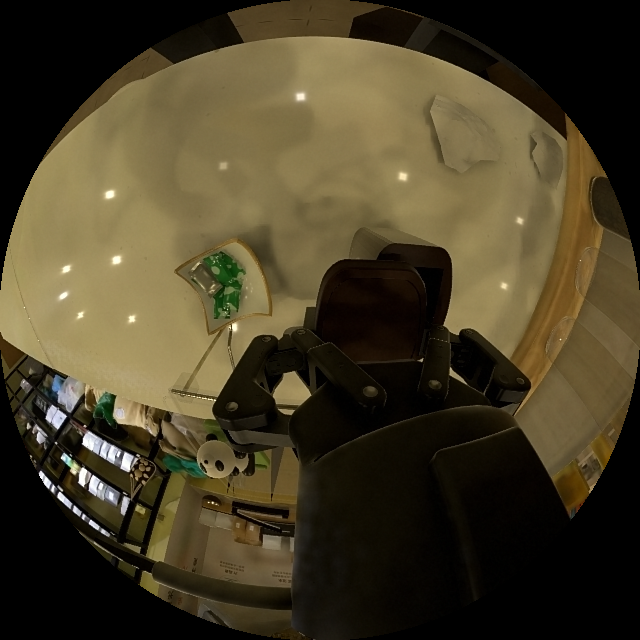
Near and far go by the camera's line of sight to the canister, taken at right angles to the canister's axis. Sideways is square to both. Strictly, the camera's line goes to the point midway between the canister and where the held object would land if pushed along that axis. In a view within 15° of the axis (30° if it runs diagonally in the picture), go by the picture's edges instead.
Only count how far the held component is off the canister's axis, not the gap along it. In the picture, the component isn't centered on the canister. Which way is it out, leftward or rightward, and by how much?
Leftward, 32.0 mm
